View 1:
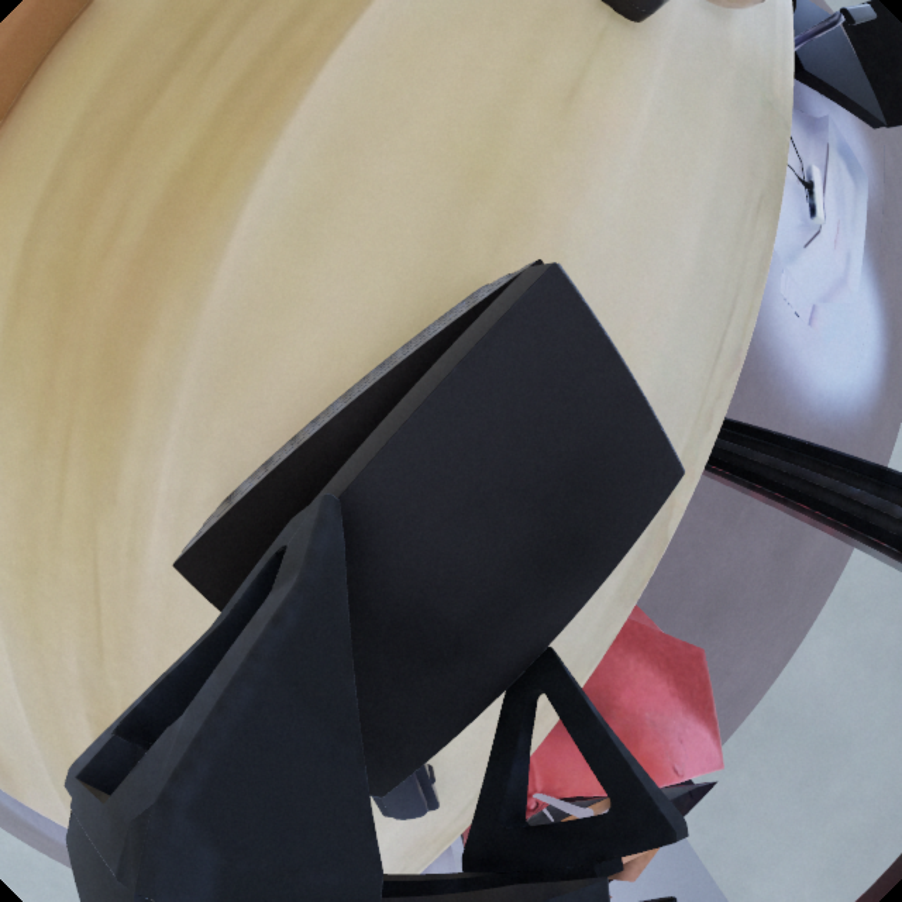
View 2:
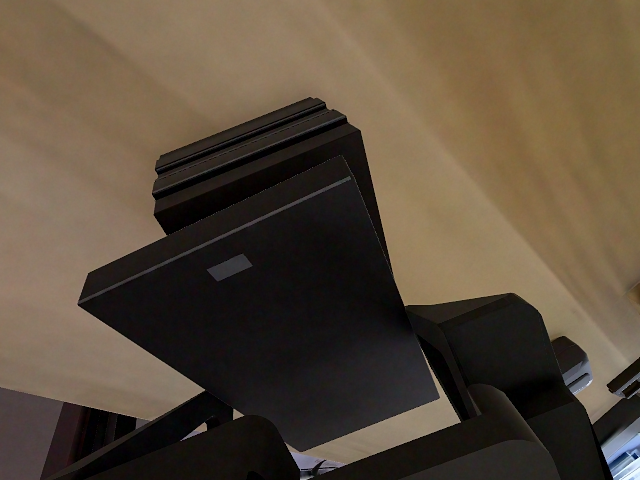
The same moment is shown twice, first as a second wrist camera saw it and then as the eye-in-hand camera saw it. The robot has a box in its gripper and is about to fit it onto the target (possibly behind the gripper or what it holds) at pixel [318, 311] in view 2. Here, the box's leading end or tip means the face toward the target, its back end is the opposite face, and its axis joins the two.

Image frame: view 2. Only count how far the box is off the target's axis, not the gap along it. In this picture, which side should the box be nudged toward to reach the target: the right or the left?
It should be nudged toward the right.

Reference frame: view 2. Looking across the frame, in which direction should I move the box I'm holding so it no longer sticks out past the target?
To the right.

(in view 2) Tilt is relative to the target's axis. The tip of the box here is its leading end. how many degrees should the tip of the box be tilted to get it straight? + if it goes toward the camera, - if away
-9°

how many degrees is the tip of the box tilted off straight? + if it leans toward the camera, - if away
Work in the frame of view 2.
+9°

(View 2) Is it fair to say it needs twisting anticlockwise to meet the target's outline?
No

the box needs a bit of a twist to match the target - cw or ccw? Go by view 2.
cw

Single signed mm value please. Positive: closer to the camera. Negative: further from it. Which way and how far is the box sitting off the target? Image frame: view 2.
7.2

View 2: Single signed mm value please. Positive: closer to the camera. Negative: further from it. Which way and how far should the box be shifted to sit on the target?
-7.2

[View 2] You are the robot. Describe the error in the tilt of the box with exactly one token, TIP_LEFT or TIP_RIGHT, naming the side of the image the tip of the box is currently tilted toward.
TIP_RIGHT

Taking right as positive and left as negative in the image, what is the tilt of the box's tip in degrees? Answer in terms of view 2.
8°

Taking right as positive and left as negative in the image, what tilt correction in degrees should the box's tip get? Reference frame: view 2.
-8°
